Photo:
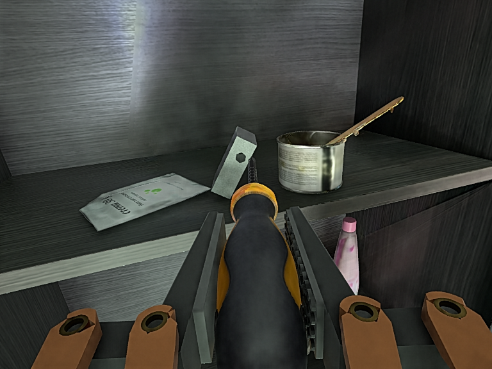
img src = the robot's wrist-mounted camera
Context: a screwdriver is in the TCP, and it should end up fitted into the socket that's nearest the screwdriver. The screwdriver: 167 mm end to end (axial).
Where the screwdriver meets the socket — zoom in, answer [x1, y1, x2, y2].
[200, 110, 300, 210]
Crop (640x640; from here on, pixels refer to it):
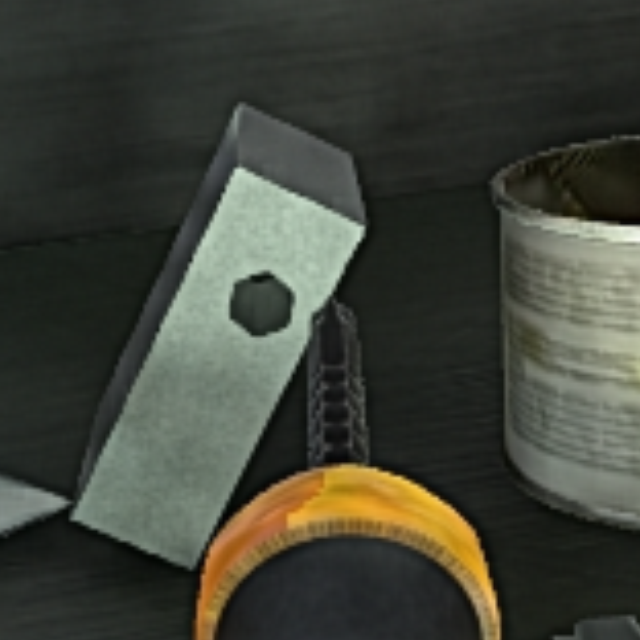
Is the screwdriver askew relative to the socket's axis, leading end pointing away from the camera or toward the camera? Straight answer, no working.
Toward
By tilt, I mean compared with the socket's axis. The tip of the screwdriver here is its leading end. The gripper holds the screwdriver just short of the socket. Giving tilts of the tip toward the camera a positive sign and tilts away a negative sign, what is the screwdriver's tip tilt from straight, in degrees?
+5°
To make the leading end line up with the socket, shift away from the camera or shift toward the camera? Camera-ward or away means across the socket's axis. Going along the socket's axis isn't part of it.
Away
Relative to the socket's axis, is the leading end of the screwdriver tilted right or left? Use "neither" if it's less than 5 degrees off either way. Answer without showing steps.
neither
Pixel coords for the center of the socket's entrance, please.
(261, 304)
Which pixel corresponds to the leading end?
(330, 303)
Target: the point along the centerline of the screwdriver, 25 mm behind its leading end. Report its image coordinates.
(334, 384)
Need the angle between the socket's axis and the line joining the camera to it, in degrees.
17 degrees
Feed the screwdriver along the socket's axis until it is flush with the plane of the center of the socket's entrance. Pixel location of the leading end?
(323, 249)
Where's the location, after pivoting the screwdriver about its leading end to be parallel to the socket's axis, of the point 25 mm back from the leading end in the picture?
(339, 366)
